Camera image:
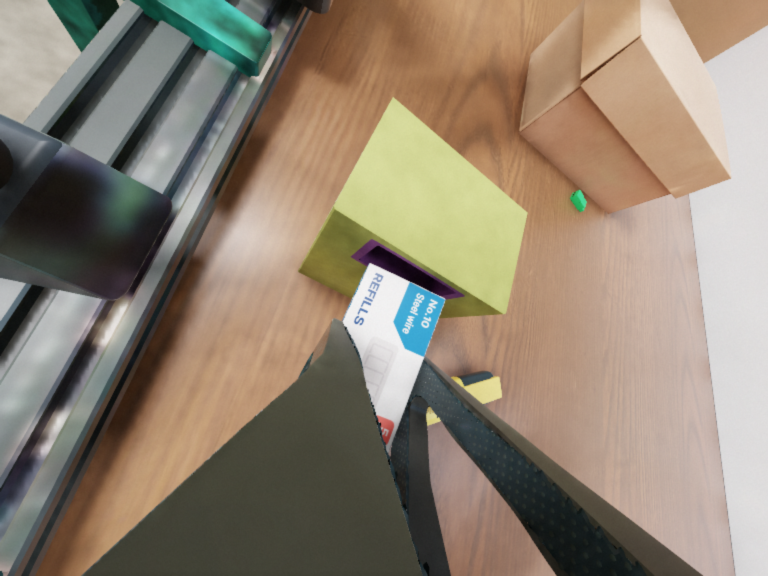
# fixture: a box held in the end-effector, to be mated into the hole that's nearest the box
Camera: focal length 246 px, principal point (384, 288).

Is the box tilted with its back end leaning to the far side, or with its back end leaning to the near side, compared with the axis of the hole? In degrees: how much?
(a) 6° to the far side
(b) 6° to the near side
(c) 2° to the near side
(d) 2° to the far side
a
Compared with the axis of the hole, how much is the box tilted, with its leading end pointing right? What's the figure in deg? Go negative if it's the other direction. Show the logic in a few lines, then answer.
Leading end at (403, 284)
30 mm back along its center line: (371, 361)
If it were straight, that would be at (374, 362)
The difference has a component of 3.2 px left
At about 2.94 px/mm, that's 3.2 / 2.94 = 1.1 mm
Its back end leans asin(1.1 / 30) = 2° that way, so its leading end points right
=> 2
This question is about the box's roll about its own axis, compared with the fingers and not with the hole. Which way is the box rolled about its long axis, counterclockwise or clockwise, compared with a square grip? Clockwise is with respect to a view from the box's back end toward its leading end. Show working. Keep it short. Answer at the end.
Across its leading end, its midline runs from (367, 266) to (438, 300)
Square in the fingers, that would run from (368, 265) to (434, 301)
So it's rolled about 12° counterclockwise
=> counterclockwise
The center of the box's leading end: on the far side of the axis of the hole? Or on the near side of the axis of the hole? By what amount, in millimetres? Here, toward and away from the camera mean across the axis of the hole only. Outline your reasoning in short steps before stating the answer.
Leading end at (403, 284), hole at (406, 275)
Gap along the axis ≈ 3.7 mm
Pushed straight in, it lands at (406, 275)
Its miss has a component of 0.3 px to the near side
Scale that way ≈ 1.05 px/mm
Offset = 0.3 / 1.05 = 0.3 mm
=> 0.3 mm to the near side
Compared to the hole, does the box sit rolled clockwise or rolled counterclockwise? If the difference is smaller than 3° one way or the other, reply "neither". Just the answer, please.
counterclockwise
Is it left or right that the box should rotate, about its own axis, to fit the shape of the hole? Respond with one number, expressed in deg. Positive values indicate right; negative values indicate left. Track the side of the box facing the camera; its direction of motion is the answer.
13
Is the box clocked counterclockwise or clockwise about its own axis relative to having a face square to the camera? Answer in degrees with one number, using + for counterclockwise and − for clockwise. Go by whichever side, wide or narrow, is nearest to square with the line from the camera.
-11
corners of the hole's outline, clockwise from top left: (358, 259), (378, 244), (457, 292), (427, 298)
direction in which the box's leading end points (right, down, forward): [0.39, -0.89, 0.22]
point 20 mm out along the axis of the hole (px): (388, 324)
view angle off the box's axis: 75°
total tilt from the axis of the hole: 6°
